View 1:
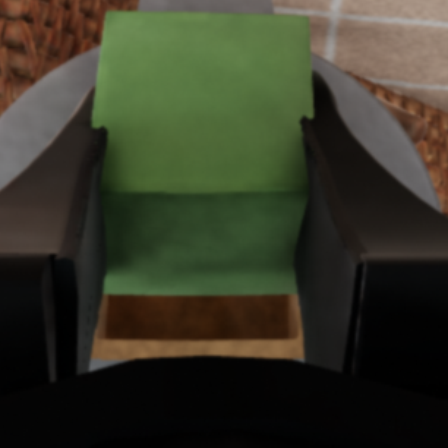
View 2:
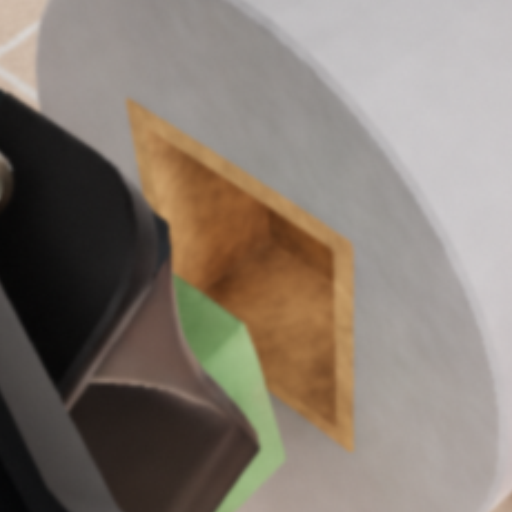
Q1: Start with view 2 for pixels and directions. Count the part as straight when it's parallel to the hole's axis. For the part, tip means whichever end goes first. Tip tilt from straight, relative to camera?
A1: 7° toward the camera.

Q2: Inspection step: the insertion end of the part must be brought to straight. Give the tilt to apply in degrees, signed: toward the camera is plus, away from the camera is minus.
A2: -7°

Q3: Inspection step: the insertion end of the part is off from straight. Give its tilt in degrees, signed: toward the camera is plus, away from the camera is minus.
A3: 7°

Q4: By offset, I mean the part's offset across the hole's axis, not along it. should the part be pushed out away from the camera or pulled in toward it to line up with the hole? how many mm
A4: pulled in toward the camera, 2.0 mm

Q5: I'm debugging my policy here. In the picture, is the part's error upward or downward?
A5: Downward

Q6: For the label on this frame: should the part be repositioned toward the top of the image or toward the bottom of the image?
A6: Top

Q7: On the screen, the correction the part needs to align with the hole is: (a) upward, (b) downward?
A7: (a) upward

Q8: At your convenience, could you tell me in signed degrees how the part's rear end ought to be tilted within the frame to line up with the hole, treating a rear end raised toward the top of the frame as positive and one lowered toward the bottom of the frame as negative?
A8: +7°

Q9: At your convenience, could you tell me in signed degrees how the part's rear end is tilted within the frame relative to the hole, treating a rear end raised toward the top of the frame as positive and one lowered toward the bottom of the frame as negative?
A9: -7°

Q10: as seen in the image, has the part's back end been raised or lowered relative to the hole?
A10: it's been lowered.
